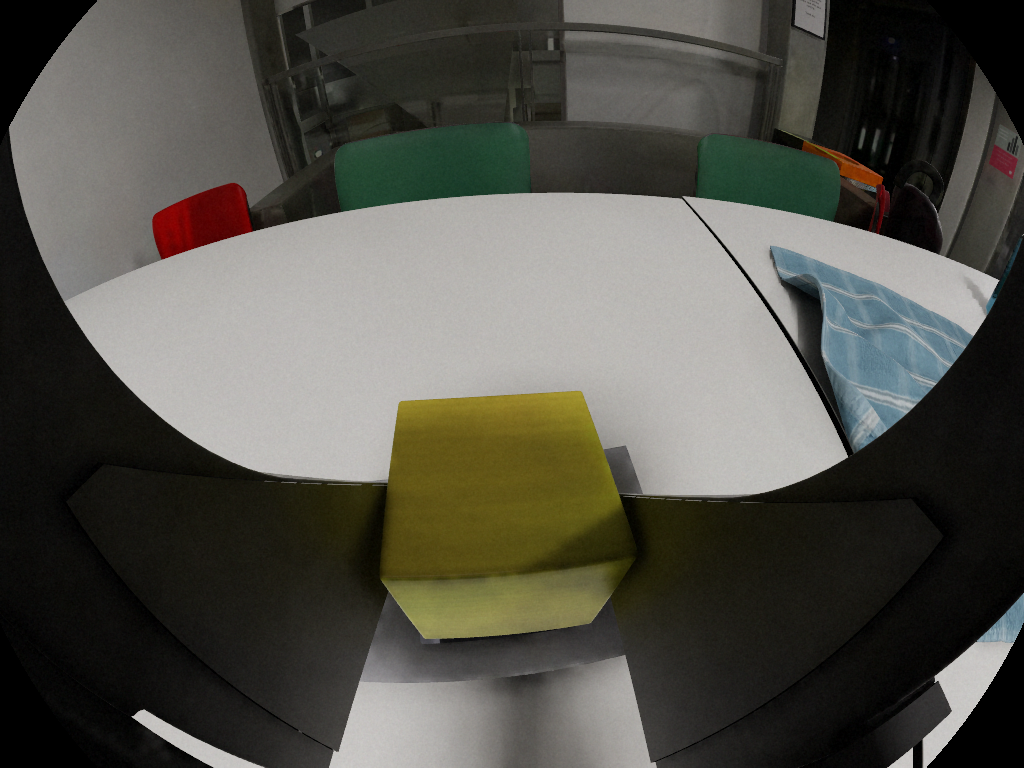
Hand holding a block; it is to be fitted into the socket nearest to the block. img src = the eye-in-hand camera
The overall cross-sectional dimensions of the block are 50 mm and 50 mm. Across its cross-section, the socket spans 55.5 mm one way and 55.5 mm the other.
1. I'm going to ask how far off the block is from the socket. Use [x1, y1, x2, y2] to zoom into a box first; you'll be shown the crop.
[320, 380, 690, 750]
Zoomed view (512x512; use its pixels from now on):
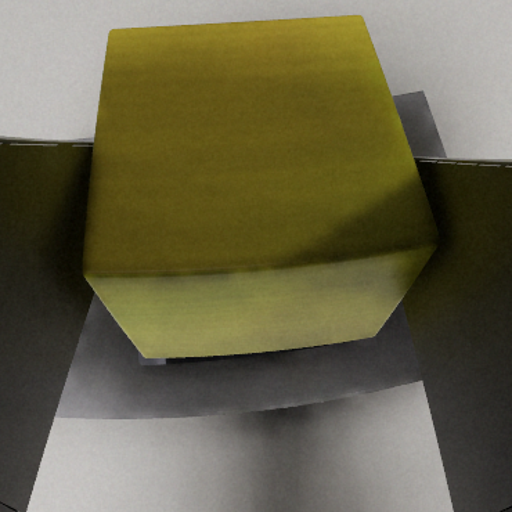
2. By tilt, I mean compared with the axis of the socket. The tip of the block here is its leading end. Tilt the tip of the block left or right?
Right
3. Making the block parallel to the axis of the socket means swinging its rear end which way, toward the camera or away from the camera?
Toward
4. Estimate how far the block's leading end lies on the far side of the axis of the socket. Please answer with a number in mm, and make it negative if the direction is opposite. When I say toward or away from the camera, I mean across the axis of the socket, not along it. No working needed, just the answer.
-4.0
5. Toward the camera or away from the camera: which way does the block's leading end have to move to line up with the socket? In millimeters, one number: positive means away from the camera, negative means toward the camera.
4.0
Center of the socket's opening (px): (241, 249)
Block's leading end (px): (249, 251)
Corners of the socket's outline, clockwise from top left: (132, 165), (329, 139), (373, 336), (139, 365)
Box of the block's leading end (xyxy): [143, 156, 376, 359]
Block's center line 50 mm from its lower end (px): (248, 122)
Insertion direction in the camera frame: [0.06, 0.68, 0.73]
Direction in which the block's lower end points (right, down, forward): [-0.02, 0.77, 0.64]
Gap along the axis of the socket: 8.9 mm
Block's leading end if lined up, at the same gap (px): (237, 238)
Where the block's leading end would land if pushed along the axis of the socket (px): (252, 261)
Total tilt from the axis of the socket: 9°
